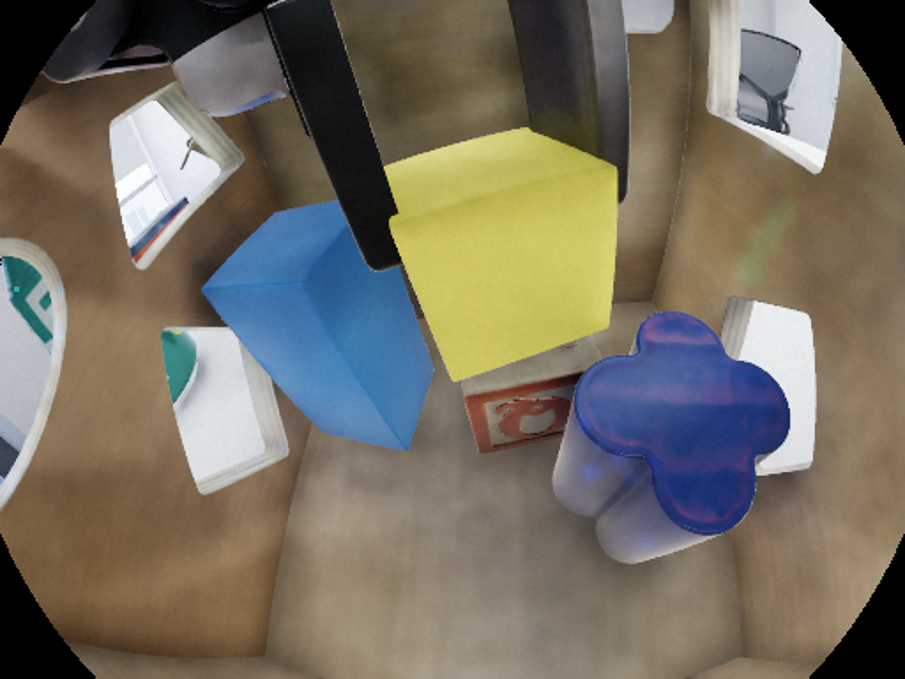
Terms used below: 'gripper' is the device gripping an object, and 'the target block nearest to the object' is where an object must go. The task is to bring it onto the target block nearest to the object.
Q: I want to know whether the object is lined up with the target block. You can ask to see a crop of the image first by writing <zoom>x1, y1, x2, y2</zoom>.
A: <zoom>320, 90, 760, 530</zoom>
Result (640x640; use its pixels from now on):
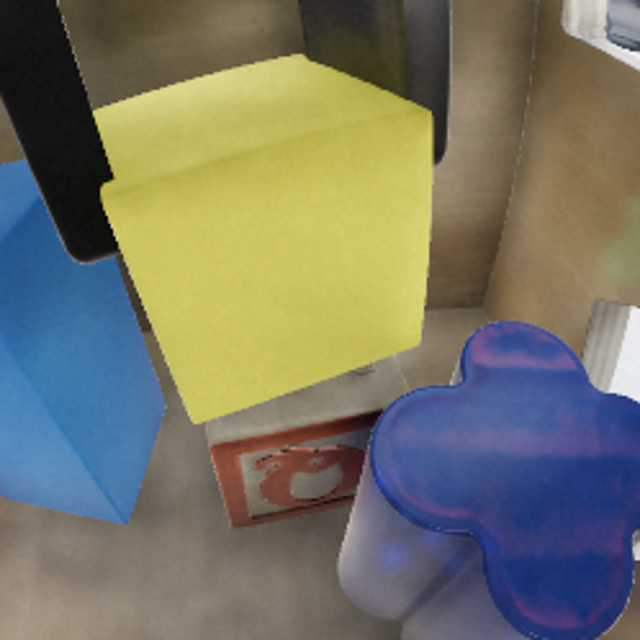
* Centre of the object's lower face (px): (272, 310)
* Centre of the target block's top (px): (291, 344)
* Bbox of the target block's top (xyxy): [185, 268, 420, 448]
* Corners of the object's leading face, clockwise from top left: (153, 284), (325, 229), (421, 346), (193, 427)
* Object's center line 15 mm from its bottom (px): (255, 218)
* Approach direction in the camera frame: [0.17, 0.66, 0.73]
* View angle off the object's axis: 49°
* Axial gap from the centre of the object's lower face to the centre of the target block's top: 8 mm
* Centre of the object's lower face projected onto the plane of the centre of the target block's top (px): (275, 351)
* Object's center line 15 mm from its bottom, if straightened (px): (264, 218)
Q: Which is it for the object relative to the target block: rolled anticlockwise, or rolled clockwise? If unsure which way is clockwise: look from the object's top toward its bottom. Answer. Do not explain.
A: Anticlockwise
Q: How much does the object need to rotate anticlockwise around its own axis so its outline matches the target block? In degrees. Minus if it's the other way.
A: -7
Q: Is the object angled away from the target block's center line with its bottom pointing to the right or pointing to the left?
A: Right
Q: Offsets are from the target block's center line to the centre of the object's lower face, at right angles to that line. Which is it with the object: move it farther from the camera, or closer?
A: Move it farther from the camera, 1 mm.
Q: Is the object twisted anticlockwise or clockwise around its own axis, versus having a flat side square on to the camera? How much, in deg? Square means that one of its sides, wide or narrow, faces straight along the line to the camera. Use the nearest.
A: 13° anticlockwise
